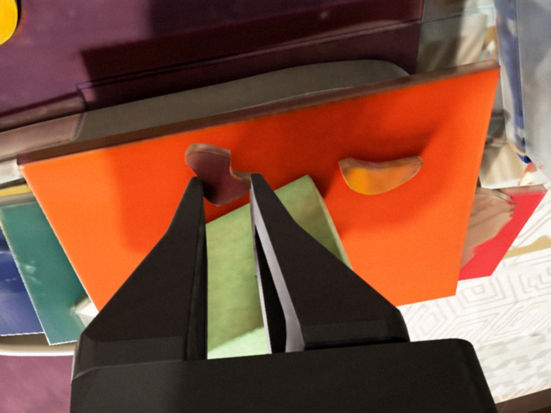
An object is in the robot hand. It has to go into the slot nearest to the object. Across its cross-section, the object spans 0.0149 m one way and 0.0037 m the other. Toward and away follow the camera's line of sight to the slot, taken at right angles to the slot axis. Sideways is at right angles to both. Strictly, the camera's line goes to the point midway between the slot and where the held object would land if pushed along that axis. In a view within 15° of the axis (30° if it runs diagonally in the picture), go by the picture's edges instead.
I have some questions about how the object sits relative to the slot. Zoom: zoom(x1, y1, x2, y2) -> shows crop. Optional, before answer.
zoom(170, 110, 420, 360)
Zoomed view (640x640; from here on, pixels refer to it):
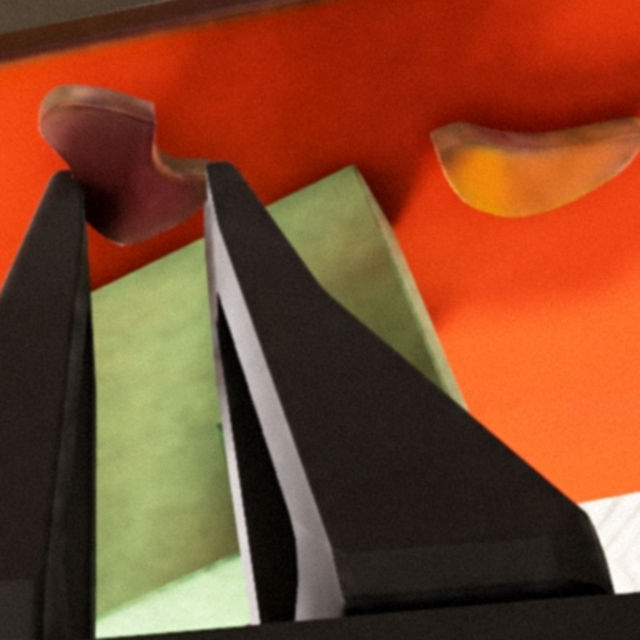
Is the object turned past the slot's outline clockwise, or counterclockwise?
clockwise
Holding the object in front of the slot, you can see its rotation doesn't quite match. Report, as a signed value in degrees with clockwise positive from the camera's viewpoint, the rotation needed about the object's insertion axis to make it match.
-4.2 degrees
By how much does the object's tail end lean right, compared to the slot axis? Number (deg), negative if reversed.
-2.5
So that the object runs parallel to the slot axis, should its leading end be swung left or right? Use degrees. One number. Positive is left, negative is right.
2.5
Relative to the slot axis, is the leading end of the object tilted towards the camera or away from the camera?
towards
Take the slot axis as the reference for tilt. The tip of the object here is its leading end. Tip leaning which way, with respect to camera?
Toward the camera.
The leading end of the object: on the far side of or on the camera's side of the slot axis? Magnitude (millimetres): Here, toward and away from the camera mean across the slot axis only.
far side, 11 mm
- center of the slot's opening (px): (288, 417)
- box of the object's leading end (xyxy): [124, 185, 217, 253]
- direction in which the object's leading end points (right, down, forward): [0.49, 0.60, 0.63]
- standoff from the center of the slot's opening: 29 mm
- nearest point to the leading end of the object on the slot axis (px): (189, 294)
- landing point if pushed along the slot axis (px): (267, 345)
